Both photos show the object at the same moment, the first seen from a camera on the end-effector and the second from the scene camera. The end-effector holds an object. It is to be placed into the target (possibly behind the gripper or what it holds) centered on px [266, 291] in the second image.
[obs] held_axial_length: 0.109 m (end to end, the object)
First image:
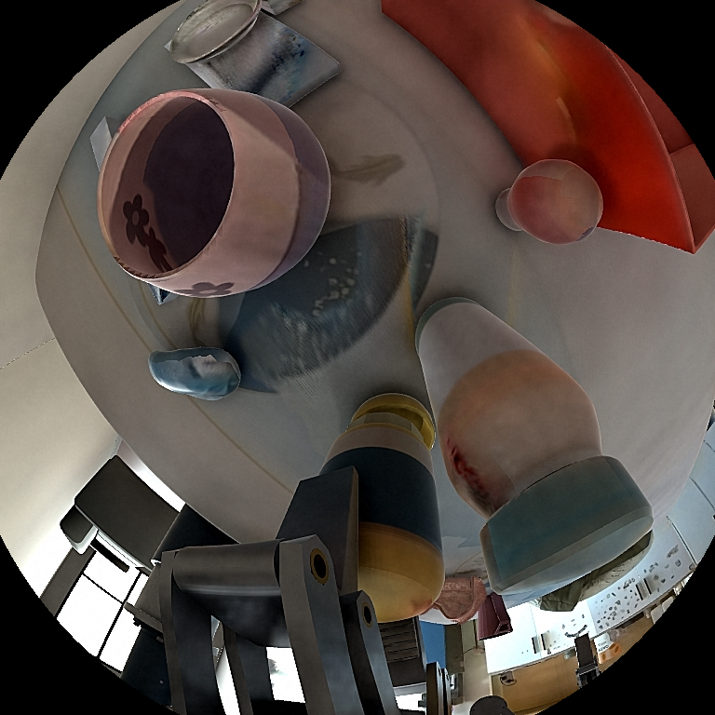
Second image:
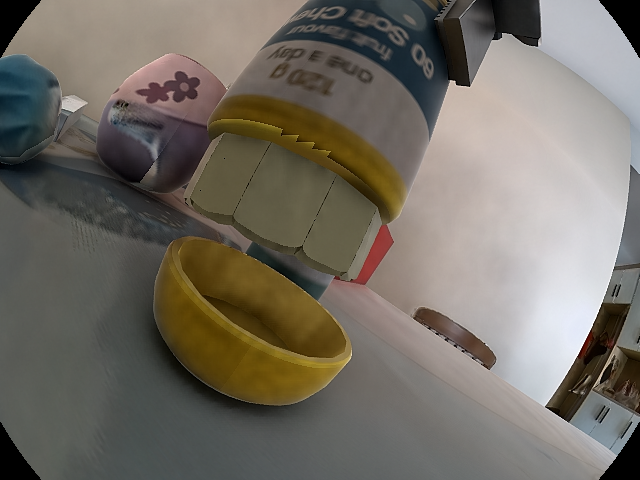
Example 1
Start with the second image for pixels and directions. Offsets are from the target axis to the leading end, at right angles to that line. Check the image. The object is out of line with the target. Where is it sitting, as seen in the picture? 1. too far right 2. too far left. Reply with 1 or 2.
2
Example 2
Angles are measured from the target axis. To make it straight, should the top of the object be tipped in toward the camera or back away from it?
It should be tipped 6 degrees in toward the camera.
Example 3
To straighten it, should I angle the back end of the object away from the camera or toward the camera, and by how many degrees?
Toward the camera, 6 degrees
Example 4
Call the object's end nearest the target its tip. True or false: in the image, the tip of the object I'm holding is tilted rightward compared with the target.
True
